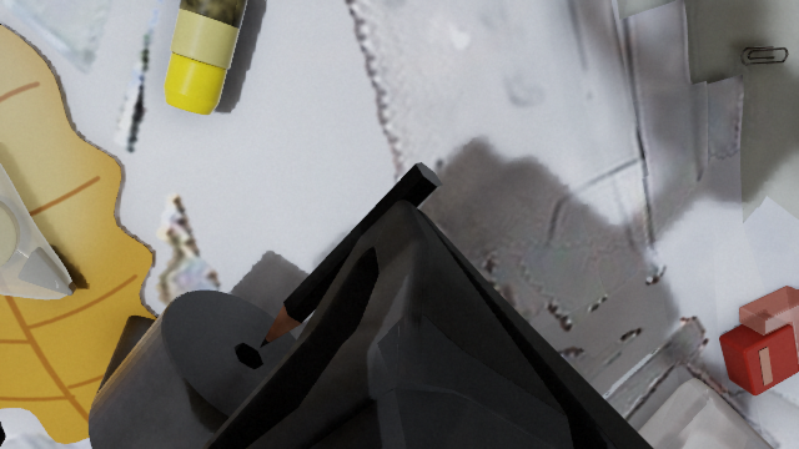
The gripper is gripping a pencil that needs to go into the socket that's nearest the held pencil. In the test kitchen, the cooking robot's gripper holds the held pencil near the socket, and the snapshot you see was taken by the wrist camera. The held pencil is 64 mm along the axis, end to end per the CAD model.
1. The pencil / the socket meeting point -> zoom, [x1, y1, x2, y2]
[190, 250, 340, 400]
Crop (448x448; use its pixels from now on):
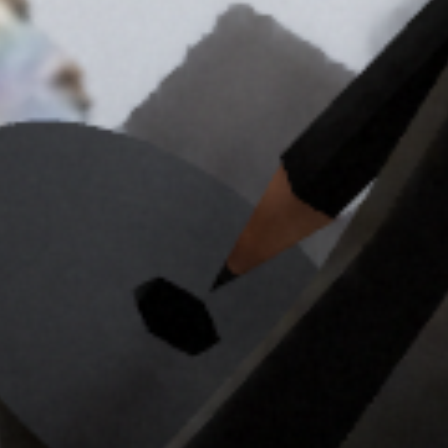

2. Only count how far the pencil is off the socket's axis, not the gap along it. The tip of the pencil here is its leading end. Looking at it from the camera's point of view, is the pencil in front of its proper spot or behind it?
behind

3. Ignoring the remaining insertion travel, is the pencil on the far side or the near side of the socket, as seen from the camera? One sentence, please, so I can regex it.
It is on the far side.

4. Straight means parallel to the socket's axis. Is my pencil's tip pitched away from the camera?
Yes.
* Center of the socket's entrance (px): (176, 315)
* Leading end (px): (209, 292)
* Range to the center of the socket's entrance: 15.5 cm
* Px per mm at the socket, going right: 11.8
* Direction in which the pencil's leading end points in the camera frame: [-0.65, 0.66, 0.38]
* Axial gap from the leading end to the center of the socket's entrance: 2.7 mm
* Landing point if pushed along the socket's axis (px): (191, 313)
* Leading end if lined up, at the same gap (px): (195, 294)
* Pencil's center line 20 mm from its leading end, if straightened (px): (352, 131)
